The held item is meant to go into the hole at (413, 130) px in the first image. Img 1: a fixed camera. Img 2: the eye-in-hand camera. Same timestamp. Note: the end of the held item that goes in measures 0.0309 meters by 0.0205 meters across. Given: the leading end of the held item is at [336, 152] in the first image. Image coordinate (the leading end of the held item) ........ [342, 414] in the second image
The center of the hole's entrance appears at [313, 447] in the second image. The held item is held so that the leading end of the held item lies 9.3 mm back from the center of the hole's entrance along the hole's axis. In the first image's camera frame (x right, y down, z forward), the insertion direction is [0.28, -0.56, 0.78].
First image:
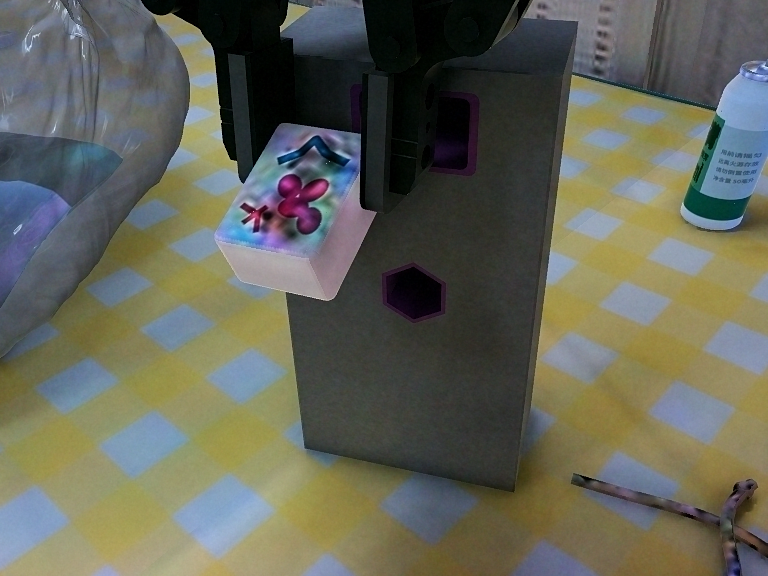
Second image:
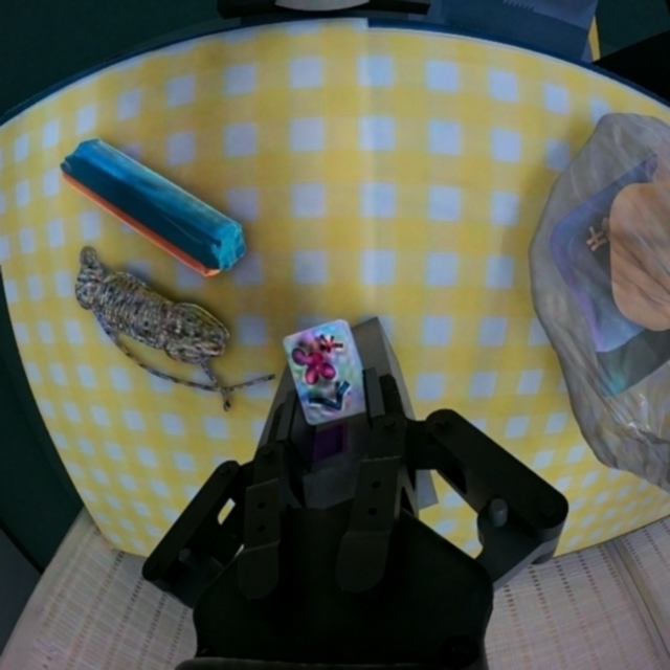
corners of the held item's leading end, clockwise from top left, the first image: [279, 118], [377, 133], [392, 184], [300, 168]
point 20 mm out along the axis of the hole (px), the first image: [394, 161]
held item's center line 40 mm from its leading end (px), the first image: [274, 263]
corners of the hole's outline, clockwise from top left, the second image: [289, 443], [343, 423], [342, 450], [283, 470]
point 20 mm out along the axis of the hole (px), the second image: [293, 417]
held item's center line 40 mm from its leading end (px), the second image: [318, 333]
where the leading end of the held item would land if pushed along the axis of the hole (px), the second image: [350, 428]
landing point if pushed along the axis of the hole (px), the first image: [347, 138]
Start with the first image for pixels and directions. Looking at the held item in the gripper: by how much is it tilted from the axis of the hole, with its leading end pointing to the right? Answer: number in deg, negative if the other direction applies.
6.8
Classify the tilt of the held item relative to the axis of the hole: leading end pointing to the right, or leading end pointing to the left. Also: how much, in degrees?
right, 6.8 degrees
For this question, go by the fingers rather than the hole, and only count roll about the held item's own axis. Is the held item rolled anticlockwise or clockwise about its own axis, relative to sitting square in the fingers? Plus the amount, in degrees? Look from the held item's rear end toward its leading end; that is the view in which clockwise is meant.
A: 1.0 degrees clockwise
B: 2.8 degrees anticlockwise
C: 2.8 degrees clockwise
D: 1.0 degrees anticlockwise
B
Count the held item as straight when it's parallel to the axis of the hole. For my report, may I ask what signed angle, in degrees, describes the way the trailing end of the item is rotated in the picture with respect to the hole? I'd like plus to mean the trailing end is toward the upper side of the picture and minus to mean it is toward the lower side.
-21.9°
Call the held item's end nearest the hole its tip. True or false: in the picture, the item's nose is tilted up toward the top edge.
True
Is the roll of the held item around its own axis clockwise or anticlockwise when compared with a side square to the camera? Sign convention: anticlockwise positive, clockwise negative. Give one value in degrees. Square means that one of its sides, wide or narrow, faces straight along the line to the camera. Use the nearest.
33.7
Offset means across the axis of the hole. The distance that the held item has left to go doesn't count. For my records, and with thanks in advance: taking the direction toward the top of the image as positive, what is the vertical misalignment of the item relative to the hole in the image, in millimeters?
-5.1 mm
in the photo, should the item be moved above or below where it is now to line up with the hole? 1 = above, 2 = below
1
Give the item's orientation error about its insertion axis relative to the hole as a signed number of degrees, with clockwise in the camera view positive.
-3.0°
